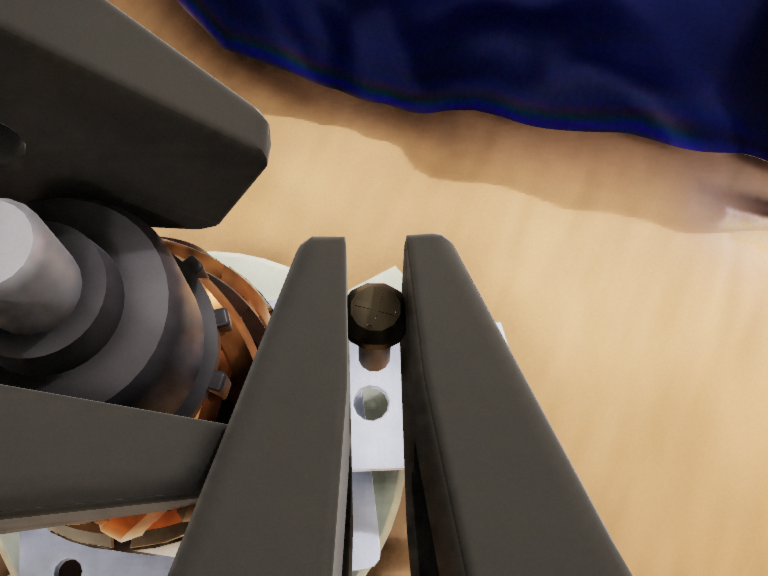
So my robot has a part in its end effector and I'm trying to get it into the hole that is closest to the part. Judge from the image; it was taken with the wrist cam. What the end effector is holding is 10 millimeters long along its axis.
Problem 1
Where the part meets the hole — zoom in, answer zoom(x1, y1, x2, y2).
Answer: zoom(260, 250, 510, 500)
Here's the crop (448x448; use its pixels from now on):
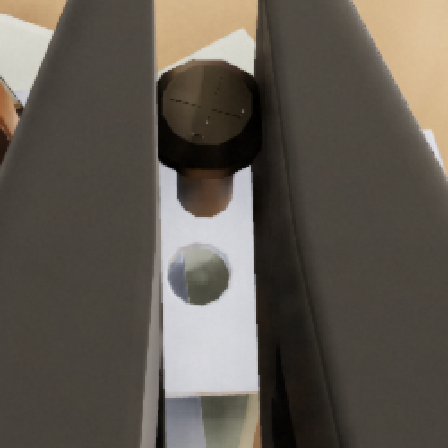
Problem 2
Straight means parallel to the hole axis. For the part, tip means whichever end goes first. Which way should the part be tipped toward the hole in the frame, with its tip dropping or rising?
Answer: rising
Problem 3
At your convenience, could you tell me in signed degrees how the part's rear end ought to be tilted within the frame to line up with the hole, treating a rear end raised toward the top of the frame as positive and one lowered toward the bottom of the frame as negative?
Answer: -9°
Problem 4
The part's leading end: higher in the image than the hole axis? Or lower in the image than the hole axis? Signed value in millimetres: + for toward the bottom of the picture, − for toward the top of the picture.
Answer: 2
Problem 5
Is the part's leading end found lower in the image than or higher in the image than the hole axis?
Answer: lower
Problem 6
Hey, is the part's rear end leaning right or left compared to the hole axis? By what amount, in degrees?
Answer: 1° left
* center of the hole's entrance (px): (198, 274)
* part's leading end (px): (204, 195)
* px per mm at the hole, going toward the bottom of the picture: 14.9
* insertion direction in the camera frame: [-0.04, 0.33, 0.94]
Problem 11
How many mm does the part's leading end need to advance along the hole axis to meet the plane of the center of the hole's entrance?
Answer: Can't tell exactly when looking along the axis: probably 20 to 32 mm. A look from the side would settle it.
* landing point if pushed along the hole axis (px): (192, 298)
